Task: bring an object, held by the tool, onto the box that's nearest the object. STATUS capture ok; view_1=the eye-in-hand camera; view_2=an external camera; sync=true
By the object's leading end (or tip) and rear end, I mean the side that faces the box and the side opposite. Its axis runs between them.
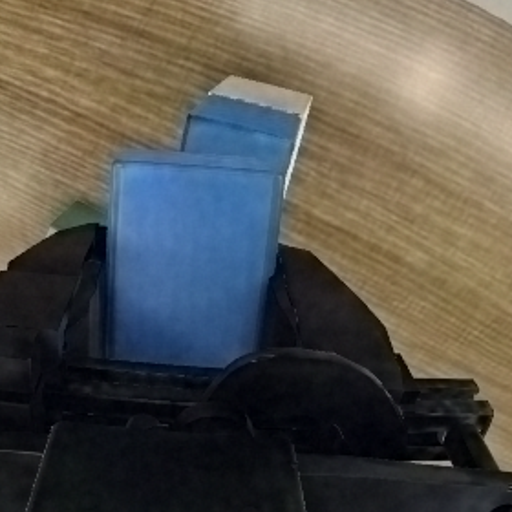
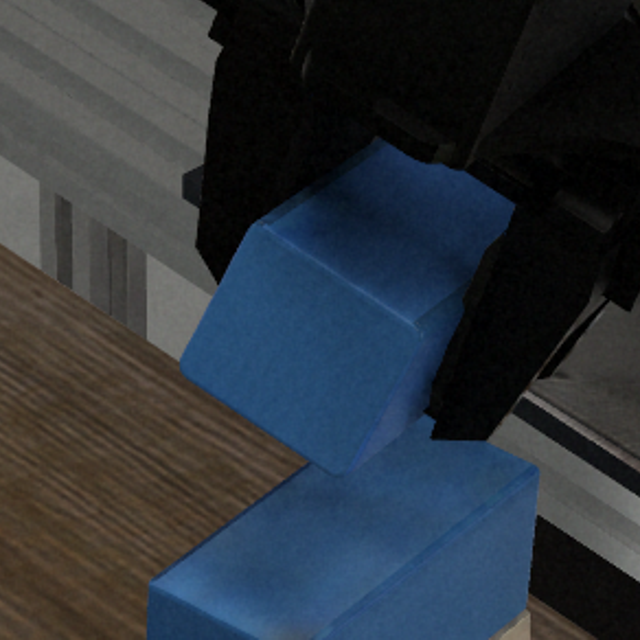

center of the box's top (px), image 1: [214, 228]
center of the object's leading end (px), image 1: [179, 284]
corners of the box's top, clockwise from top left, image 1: [185, 109], [296, 142], [237, 331], [146, 299]
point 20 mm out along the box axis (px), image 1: [194, 261]
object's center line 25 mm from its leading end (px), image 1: [180, 326]
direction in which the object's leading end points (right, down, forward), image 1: [0.04, -0.28, 0.96]
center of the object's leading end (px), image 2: [350, 358]
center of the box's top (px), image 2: [347, 521]
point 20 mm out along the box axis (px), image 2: [350, 417]
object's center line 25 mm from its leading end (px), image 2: [415, 226]
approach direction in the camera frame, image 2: [-0.02, 0.81, 0.58]
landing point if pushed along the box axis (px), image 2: [346, 521]
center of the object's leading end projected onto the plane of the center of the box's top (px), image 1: [213, 229]
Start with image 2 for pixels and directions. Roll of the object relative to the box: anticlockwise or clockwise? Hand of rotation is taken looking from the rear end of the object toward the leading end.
anticlockwise
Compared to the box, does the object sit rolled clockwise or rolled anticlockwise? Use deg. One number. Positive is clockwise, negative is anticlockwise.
-9.2
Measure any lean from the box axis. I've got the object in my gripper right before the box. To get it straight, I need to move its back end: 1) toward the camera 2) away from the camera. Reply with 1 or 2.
1
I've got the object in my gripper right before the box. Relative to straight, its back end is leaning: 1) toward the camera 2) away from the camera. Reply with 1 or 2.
2
